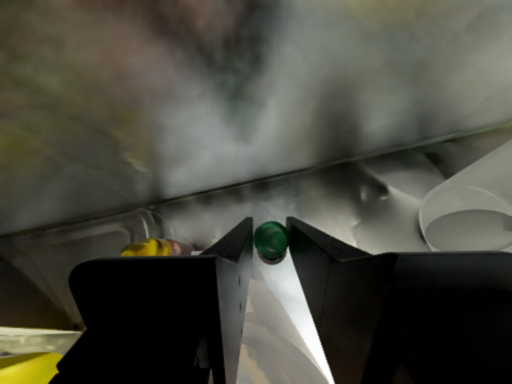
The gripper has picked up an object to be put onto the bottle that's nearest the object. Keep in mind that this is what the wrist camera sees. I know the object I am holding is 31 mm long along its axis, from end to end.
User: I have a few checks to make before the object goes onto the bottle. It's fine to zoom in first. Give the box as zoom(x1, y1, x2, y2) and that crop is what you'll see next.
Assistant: zoom(230, 200, 330, 300)
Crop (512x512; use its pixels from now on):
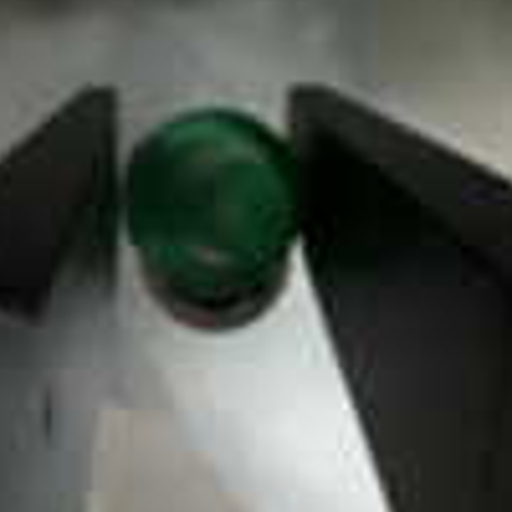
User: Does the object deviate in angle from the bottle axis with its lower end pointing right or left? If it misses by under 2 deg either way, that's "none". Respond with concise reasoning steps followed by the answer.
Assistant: Lower end at (200, 193)
30 mm back along its center line: (229, 204)
If it were straight, that would be at (186, 164)
The difference has a component of 42.2 px right
At about 11.04 px/mm, that's 42.2 / 11.04 = 3.8 mm
Its top leans asin(3.8 / 30) = 7° that way, so its lower end points left
=> Left
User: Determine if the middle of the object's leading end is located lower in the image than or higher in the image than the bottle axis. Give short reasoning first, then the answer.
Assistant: Lower end at (200, 193), bottle at (214, 245)
Gap along the axis ≈ 5.9 mm
Pushed straight on, it lands at (202, 197)
Its miss has a component of 48.0 px toward the top of the picture
Scale that way ≈ 8.14 px/mm
Offset = 48.0 / 8.14 = 5.9 mm
=> Higher
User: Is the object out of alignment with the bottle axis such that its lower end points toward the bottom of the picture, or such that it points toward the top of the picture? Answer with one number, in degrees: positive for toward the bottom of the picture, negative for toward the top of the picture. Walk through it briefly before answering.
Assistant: Lower end at (200, 193)
30 mm back along its center line: (229, 204)
If it were straight, that would be at (186, 164)
The difference has a component of 40.4 px toward the bottom of the picture
At about 11.31 px/mm, that's 40.4 / 11.31 = 3.6 mm
Its top leans asin(3.6 / 30) = 7° that way, so its lower end points toward the top of the picture
=> -7
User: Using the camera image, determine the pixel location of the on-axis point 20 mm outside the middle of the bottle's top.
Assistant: (208, 239)
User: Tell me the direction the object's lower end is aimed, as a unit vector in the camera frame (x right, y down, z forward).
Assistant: [-0.01, 0.22, 0.97]
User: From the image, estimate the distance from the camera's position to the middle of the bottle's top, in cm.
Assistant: 11.9 cm
